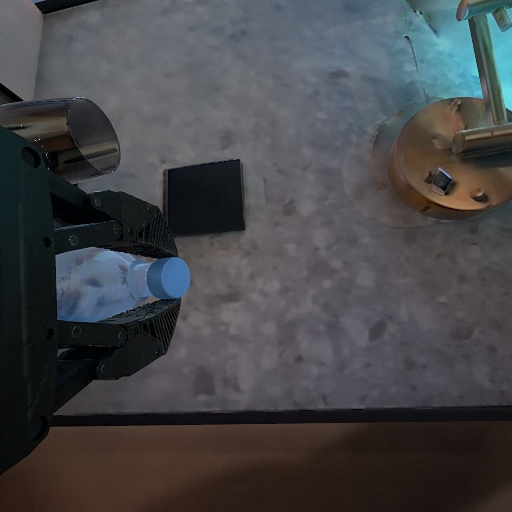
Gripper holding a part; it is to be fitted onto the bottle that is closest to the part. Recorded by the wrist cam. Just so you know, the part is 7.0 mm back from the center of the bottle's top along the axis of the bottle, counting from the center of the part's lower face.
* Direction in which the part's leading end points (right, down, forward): [-0.89, 0.10, 0.44]
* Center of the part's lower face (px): (163, 278)
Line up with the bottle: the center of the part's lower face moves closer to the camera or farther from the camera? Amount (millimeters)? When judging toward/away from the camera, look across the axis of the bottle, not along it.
Closer, 0.4 mm
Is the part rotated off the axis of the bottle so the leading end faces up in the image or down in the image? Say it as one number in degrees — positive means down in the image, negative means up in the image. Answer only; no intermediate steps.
0
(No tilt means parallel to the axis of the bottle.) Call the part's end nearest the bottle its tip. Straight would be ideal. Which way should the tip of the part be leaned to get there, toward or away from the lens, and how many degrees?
Toward the lens, 18°
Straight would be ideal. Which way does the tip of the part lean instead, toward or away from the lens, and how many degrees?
Away from the lens, 18°
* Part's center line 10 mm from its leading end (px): (173, 277)
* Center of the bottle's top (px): (154, 278)
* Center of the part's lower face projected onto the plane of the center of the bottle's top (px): (154, 279)
